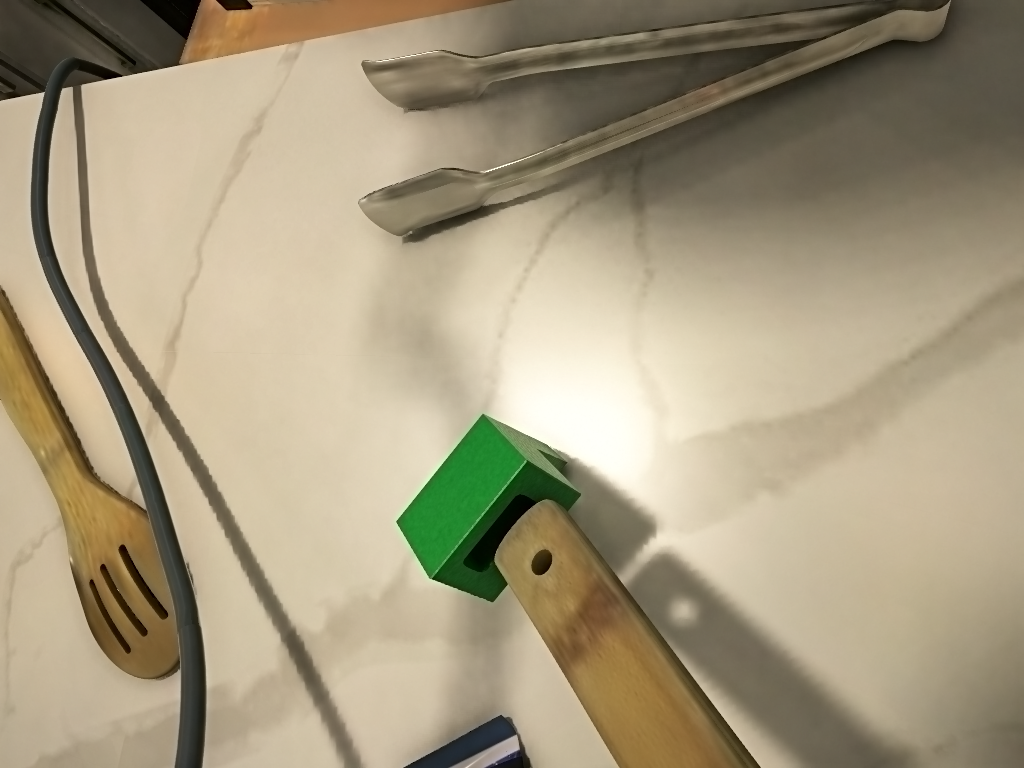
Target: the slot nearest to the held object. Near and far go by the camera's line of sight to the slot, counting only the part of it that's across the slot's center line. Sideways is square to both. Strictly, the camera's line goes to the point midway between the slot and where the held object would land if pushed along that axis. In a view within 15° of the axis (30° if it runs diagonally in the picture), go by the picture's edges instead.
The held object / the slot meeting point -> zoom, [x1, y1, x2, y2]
[320, 328, 760, 768]
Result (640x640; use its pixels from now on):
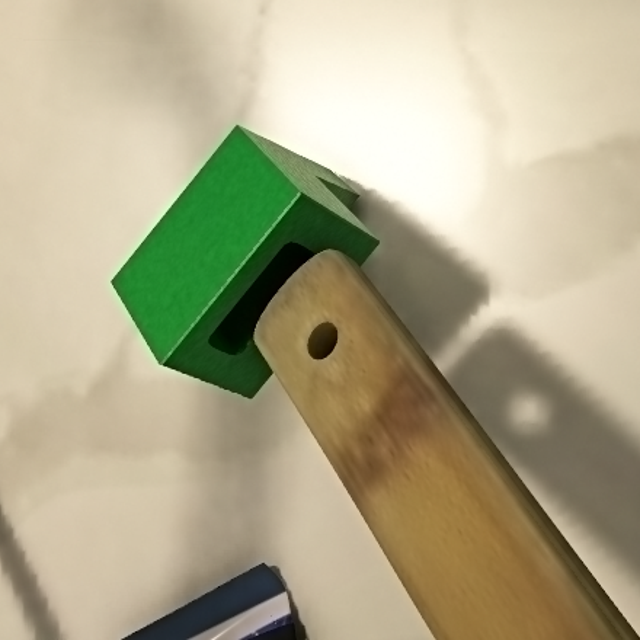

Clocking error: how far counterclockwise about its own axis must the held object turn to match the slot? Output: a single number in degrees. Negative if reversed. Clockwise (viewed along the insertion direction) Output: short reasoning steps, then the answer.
Across its leading end, its midline runs from (266, 322) to (323, 256)
Matched to the slot, that would run from (266, 322) to (323, 256)
So it's rolled about 0°
Final answer: 0

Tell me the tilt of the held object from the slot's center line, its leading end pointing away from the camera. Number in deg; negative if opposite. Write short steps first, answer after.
Leading end at (294, 289)
50 mm back along its center line: (418, 470)
If it were straight, that would be at (443, 470)
The difference has a component of 14.6 px closer to the camera
At about 3.11 px/mm, that's 14.6 / 3.11 = 4.7 mm
Its rear end leans asin(4.7 / 50) = 5° that way, so its leading end points farther from the camera
Final answer: 5

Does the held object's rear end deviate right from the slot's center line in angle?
no

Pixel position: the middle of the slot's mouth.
(263, 299)

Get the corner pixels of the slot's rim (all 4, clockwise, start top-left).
(289, 238), (321, 256), (238, 358), (203, 343)

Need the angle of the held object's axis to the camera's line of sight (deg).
44°

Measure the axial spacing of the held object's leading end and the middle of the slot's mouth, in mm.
2.6 mm

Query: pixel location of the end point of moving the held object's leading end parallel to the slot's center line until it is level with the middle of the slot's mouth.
(288, 282)
